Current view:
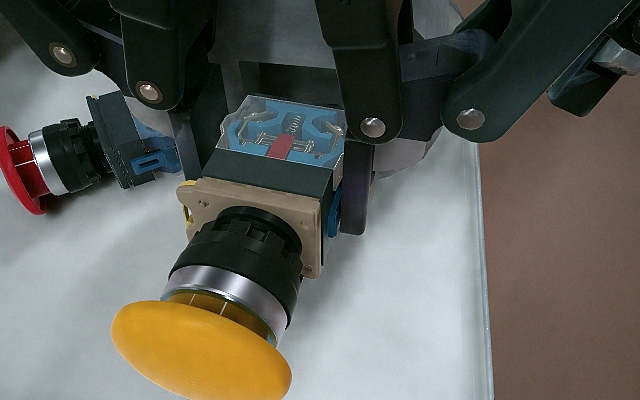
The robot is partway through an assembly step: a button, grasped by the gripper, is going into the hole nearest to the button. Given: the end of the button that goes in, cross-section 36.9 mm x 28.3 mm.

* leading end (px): (304, 135)
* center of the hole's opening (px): (308, 106)
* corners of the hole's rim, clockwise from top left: (238, 60), (377, 72), (370, 146), (252, 134)
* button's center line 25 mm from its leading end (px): (278, 192)
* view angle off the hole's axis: 46°
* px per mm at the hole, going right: 3.2
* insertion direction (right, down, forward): [0.15, -0.81, 0.56]
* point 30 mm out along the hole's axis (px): (290, 182)
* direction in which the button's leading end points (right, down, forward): [0.27, -0.71, 0.65]
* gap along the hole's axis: 9.3 mm
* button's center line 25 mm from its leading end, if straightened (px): (289, 202)
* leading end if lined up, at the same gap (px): (303, 128)
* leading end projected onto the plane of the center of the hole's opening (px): (310, 113)
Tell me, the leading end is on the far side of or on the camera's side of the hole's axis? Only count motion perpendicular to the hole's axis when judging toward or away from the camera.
far side
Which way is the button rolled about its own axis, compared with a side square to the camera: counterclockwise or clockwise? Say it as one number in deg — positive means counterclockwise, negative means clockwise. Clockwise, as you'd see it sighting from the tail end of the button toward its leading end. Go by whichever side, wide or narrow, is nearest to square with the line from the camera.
20
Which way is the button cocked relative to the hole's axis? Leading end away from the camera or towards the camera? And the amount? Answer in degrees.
7° away
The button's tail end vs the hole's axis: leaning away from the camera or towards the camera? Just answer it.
towards
